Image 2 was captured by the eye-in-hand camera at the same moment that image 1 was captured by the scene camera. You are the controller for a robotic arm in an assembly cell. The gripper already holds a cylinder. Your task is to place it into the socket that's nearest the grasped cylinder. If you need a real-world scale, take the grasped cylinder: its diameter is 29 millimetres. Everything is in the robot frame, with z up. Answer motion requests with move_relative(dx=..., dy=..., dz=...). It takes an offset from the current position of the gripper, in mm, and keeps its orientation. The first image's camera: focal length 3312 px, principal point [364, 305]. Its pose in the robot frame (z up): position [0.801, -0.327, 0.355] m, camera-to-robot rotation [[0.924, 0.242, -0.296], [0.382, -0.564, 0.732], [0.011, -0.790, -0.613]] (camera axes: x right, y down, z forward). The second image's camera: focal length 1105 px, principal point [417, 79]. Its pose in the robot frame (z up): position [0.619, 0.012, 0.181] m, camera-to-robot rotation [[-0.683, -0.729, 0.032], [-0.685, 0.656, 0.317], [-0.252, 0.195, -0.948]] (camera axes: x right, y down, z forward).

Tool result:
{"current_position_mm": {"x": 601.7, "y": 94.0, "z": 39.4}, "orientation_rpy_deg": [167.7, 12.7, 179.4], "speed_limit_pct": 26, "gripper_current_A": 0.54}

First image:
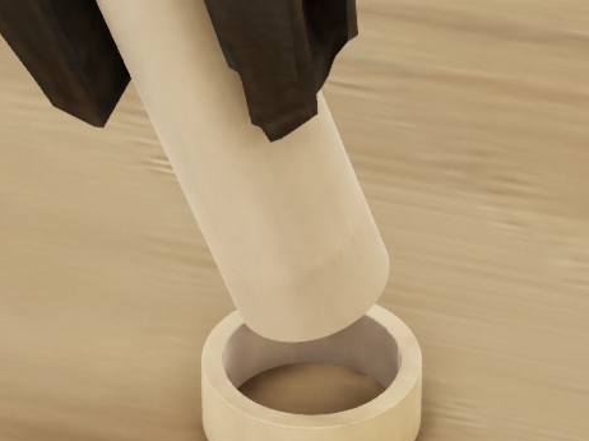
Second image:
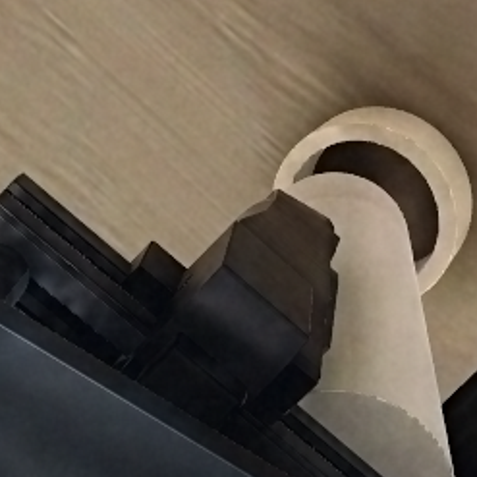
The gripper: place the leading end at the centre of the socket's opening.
move_relative(dx=-0.2, dy=-0.1, dz=-17.4)
